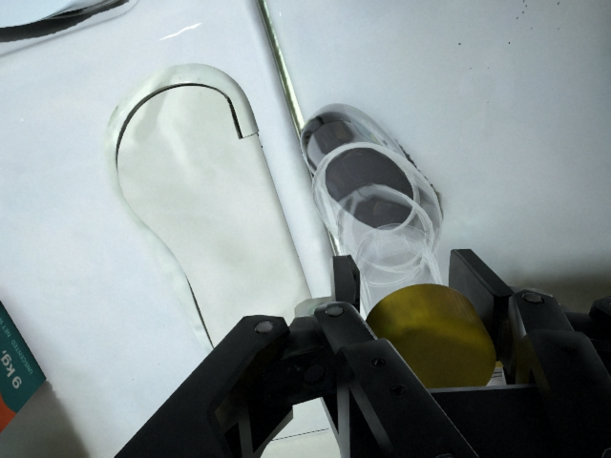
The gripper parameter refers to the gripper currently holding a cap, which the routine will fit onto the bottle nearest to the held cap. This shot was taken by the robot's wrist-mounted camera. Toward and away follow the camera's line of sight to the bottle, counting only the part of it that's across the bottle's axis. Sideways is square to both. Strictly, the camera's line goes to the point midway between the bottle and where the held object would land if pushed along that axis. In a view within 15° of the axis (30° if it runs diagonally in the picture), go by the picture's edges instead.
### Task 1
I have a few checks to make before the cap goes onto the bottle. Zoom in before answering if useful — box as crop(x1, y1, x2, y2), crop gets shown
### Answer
crop(350, 210, 550, 410)
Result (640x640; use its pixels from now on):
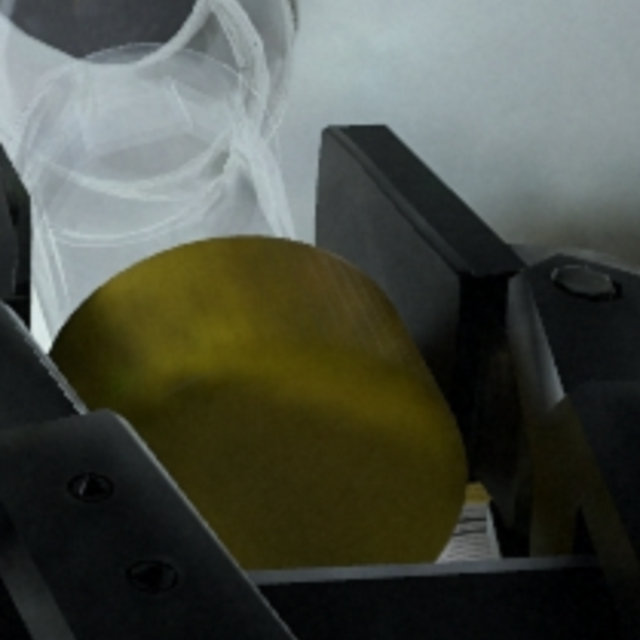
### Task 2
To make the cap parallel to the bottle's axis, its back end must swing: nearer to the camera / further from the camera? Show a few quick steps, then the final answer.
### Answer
Leading end at (221, 387)
10 mm back along its center line: (248, 460)
If it were straight, that would be at (244, 449)
The difference has a component of 11.8 px further from the camera
At about 9.57 px/mm, that's 11.8 / 9.57 = 1.2 mm
Its back end leans asin(1.2 / 10) = 7° that way, so its leading end points nearer to the camera
Final answer: nearer
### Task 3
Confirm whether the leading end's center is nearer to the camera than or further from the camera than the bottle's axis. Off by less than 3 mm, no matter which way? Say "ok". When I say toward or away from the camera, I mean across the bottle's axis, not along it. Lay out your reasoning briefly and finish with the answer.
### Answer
Leading end at (221, 387), bottle at (166, 242)
Gap along the axis ≈ 26.8 mm
Pushed straight on, it lands at (172, 254)
Its miss has a component of 13.1 px further from the camera
Scale that way ≈ 8.03 px/mm
Offset = 13.1 / 8.03 = 1.6 mm
Final answer: ok
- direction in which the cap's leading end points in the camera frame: [-0.02, -0.45, 0.89]
